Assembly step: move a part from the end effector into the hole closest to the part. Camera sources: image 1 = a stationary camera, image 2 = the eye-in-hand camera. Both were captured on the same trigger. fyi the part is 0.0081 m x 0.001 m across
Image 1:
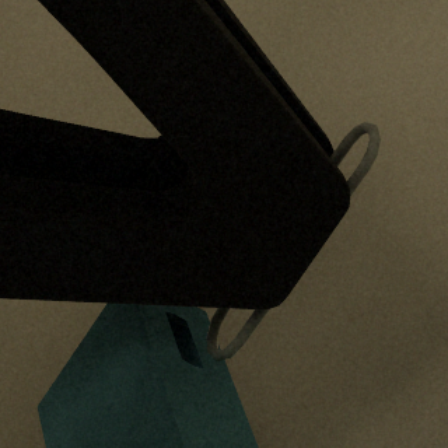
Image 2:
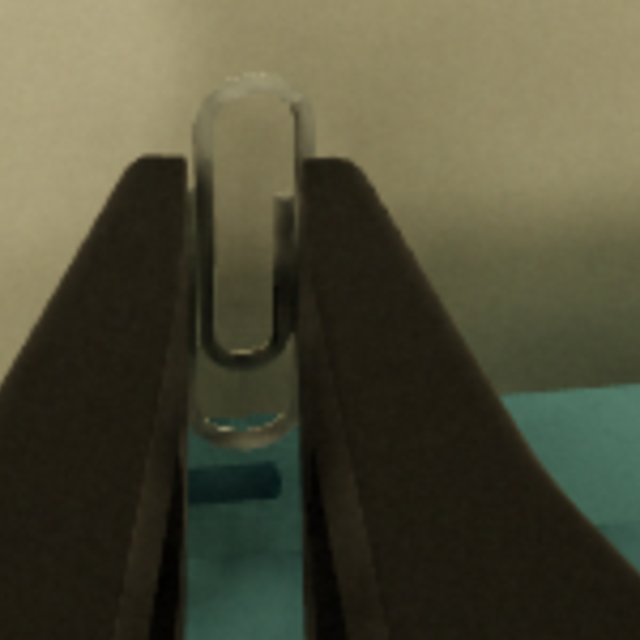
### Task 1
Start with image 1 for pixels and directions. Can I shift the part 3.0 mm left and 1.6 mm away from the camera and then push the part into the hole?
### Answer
Yes. It's already straight, so go ahead.
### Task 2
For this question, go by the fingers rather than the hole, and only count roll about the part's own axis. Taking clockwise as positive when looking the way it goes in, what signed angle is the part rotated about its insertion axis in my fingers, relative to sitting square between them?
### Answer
-5°
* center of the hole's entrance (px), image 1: (184, 339)
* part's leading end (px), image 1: (209, 355)
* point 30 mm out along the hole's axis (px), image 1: (349, 101)
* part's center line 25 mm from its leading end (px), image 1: (350, 157)
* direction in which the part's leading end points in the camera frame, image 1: [-0.55, 0.80, 0.22]
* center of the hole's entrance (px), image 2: (203, 485)
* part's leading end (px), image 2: (244, 447)
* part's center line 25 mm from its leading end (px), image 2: (244, 134)
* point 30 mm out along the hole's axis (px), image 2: (197, 106)
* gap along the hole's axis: 0.8 mm
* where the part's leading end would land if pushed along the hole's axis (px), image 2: (244, 456)
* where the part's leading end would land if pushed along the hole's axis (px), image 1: (205, 361)
